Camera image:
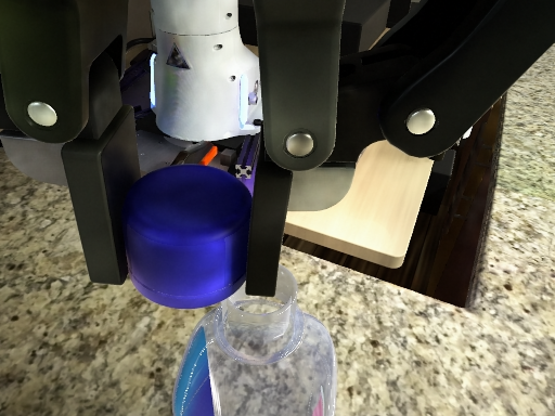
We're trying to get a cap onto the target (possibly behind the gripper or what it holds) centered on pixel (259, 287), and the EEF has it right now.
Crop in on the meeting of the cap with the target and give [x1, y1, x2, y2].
[70, 76, 410, 416]
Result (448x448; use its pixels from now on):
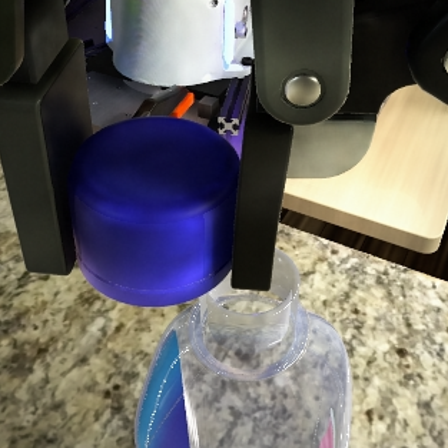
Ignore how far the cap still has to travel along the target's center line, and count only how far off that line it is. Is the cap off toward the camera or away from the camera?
toward the camera
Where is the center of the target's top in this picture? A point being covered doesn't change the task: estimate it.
[249, 278]
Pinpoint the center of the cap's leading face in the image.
[159, 243]
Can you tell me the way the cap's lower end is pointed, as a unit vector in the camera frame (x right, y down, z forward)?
[-0.10, 0.77, 0.63]
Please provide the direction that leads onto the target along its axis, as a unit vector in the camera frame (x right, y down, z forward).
[-0.04, 0.78, 0.62]
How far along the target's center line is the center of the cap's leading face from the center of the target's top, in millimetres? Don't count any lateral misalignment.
26.9 mm
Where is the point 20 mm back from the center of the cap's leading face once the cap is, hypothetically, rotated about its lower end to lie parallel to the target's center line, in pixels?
[150, 163]
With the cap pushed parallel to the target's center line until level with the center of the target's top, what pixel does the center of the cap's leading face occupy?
[169, 327]
